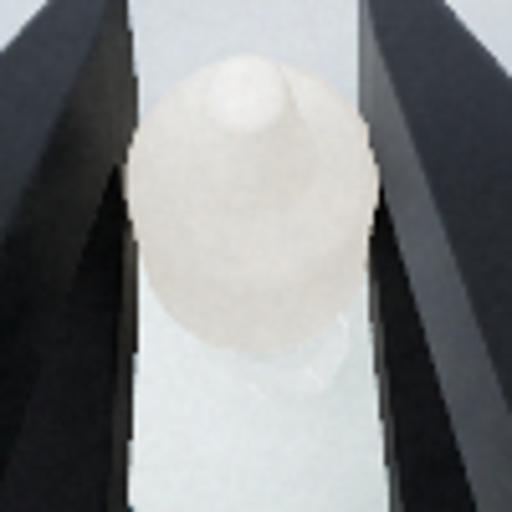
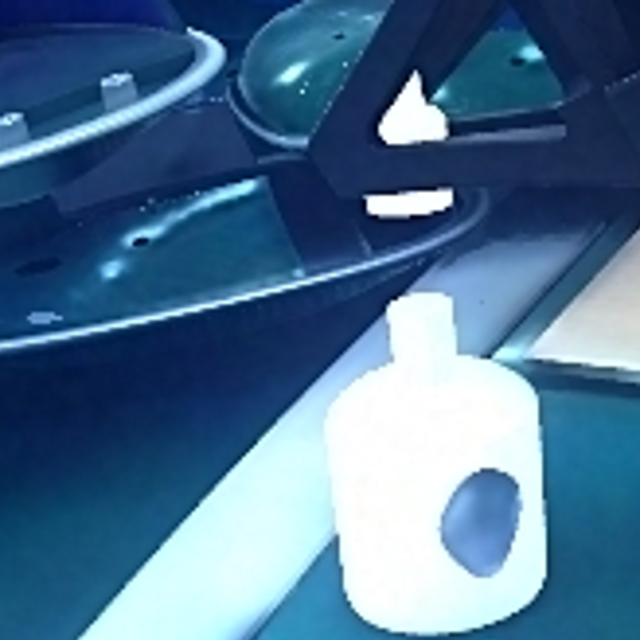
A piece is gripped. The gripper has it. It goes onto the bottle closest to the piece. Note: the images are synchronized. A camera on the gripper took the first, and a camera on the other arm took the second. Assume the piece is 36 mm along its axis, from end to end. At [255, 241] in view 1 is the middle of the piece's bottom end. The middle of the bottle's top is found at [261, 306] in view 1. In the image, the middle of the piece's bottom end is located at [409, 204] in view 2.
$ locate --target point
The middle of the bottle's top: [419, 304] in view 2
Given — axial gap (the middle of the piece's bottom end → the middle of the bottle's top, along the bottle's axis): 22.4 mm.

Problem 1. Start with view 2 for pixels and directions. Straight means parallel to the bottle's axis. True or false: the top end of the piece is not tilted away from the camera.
False
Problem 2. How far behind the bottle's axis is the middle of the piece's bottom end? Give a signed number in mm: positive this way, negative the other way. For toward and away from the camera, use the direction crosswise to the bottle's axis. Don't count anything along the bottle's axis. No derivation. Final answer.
2.3
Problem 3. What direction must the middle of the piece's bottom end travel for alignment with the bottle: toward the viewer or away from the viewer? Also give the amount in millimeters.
toward, 2.3 mm
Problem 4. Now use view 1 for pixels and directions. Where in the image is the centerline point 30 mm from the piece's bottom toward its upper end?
[235, 116]
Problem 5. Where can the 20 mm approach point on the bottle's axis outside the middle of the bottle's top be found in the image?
[230, 259]
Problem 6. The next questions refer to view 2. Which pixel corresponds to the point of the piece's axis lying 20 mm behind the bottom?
[401, 114]
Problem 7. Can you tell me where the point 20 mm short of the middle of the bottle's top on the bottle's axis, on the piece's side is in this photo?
[409, 219]
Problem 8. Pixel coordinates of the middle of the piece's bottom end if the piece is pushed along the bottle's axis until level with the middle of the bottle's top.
[420, 300]
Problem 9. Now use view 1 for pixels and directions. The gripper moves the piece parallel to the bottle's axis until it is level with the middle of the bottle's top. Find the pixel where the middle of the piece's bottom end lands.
[287, 296]
